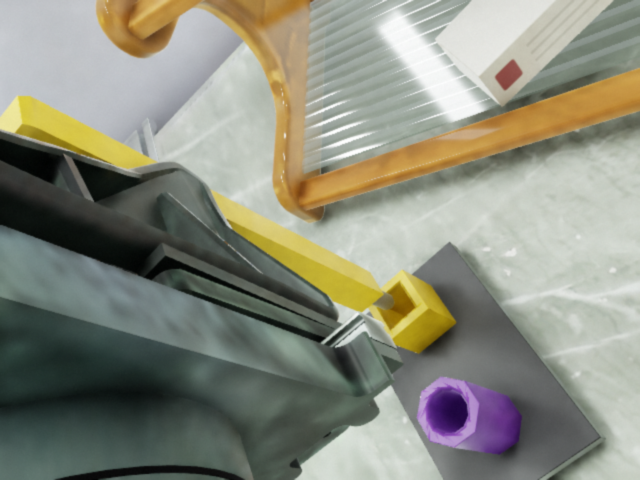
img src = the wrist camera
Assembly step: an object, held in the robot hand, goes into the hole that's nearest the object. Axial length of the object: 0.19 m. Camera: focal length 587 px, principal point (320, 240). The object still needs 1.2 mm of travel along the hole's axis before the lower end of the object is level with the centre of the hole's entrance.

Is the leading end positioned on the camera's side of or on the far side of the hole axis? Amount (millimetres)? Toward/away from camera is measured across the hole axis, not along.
Far side, 3 mm

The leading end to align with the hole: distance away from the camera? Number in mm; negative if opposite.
-3
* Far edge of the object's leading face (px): (384, 300)
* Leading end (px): (389, 303)
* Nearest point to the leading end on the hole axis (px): (393, 304)
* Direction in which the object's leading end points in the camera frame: [0.58, 0.31, 0.75]
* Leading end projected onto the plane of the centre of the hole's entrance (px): (390, 303)
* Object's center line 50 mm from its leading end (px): (331, 276)
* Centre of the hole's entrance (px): (395, 305)

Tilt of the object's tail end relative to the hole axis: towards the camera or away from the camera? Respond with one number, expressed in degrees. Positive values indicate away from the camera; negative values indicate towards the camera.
-2.3

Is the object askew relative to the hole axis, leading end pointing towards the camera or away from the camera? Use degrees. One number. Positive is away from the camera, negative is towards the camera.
2.3
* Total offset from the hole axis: 3 mm
